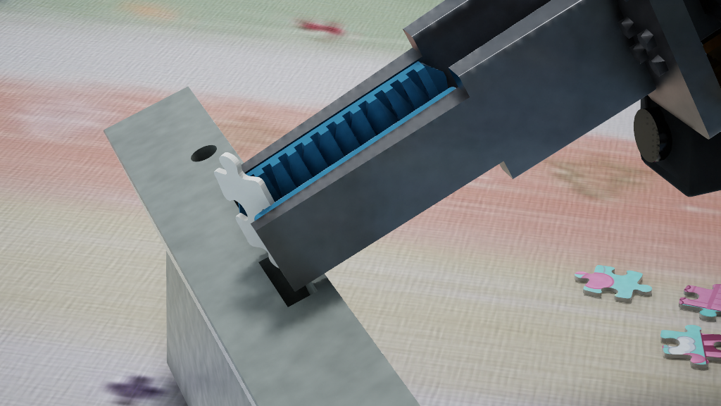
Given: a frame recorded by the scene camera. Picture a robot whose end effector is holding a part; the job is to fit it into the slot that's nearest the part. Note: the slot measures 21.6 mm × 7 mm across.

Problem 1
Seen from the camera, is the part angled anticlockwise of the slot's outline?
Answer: Yes
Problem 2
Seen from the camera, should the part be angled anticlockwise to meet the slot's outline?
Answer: No
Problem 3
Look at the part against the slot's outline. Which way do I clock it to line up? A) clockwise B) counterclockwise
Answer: A
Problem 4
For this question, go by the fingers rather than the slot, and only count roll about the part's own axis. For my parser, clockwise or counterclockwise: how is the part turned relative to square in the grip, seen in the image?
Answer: counterclockwise
